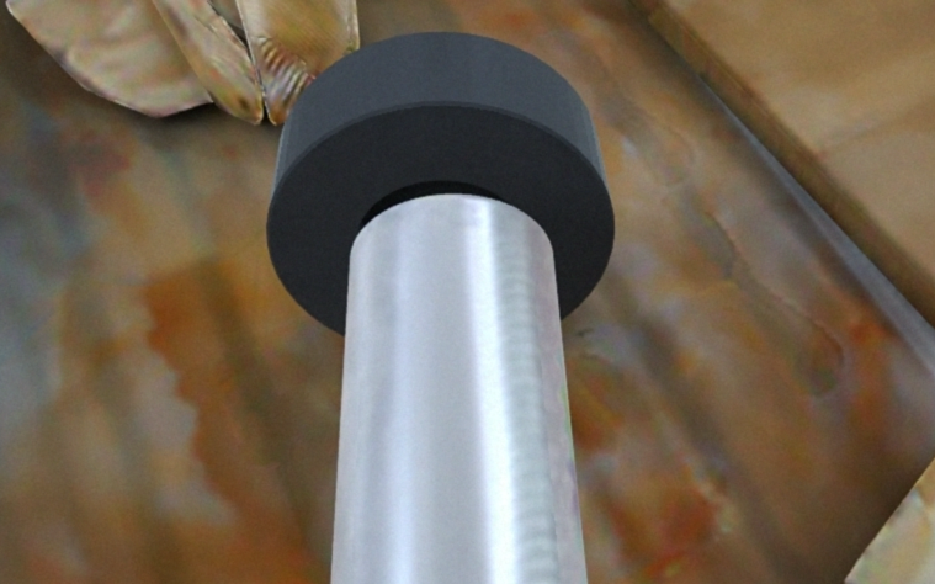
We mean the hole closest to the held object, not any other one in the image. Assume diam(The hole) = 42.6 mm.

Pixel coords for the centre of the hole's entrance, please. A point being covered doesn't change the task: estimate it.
(441, 247)

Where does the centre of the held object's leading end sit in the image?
(451, 259)

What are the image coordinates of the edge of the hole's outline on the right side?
(527, 245)

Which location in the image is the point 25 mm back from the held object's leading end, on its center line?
(454, 363)

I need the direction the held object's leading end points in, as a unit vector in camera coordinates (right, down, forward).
[-0.03, -0.81, 0.59]

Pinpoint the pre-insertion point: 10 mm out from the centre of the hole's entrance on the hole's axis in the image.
(442, 275)

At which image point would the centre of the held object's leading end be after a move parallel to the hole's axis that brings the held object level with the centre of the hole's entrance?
(448, 158)

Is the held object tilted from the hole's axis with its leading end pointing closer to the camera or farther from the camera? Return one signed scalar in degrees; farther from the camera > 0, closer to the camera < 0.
-8

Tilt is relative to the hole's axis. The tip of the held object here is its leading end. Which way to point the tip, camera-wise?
Away from the camera.

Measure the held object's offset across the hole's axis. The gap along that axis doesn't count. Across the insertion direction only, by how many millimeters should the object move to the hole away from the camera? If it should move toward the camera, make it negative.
+27.8 mm

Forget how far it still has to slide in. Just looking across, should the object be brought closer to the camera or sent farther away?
farther away

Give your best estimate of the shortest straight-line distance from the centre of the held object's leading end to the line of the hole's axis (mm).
27.9
